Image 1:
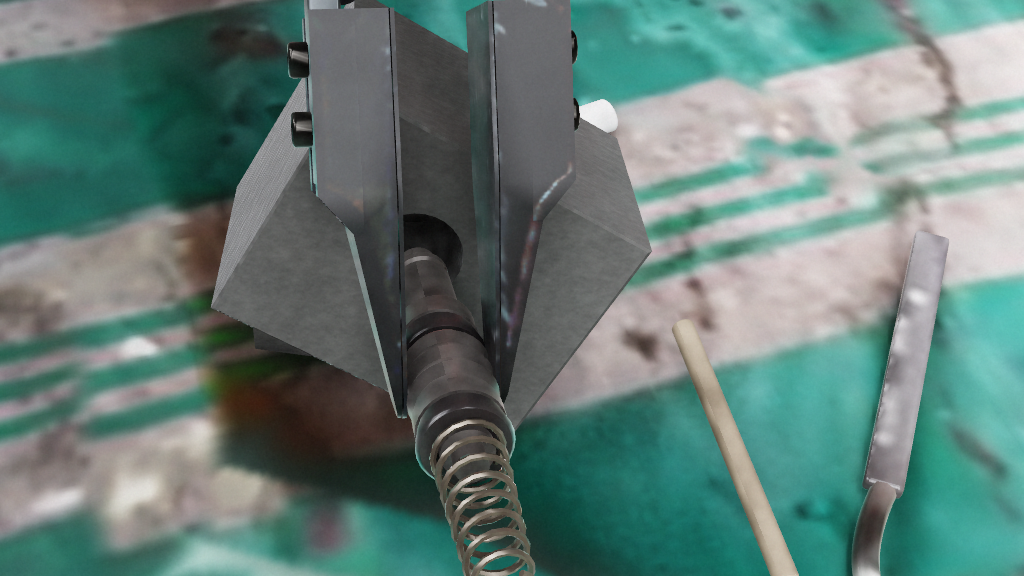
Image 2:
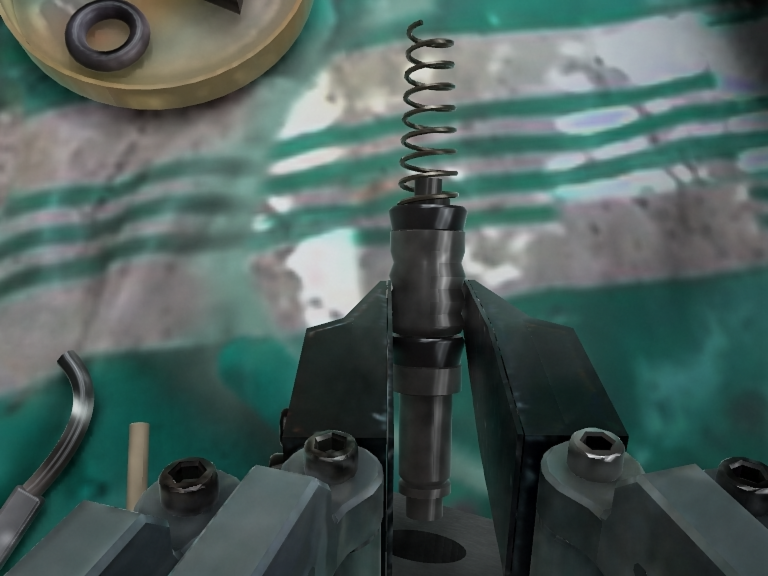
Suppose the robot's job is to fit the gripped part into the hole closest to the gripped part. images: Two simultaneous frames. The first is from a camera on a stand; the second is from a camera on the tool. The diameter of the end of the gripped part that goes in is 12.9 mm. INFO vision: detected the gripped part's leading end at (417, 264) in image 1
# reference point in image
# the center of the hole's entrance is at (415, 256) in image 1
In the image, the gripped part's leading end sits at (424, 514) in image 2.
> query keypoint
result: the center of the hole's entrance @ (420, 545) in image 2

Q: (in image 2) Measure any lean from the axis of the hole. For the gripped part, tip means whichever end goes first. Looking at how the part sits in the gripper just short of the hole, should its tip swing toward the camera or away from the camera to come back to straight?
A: Its tip should swing 2.4° toward the camera.

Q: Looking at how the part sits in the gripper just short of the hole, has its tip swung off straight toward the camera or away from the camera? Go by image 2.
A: Its tip has swung 2.4° away from the camera.

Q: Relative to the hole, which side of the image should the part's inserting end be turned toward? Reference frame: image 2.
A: Left

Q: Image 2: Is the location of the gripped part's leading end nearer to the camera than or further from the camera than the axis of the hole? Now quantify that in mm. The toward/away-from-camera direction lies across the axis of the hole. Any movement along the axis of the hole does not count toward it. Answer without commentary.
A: nearer, 1.7 mm

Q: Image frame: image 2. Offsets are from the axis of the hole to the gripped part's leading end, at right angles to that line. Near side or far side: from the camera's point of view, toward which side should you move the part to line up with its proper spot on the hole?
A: Far side

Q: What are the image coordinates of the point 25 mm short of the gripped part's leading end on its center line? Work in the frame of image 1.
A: (436, 336)

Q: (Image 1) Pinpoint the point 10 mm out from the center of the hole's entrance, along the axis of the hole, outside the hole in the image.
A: (416, 284)

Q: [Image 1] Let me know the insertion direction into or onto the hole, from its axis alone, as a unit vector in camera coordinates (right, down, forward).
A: [-0.07, -0.50, 0.86]

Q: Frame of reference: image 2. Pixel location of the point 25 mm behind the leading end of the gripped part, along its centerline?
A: (425, 378)

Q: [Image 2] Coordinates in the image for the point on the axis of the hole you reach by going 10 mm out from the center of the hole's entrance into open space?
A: (427, 491)

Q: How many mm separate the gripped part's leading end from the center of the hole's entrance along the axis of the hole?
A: 6.2 mm

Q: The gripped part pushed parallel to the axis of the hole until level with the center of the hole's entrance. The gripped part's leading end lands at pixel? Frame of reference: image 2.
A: (419, 548)

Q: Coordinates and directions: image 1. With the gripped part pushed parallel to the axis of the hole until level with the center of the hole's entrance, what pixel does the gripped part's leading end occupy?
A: (416, 247)
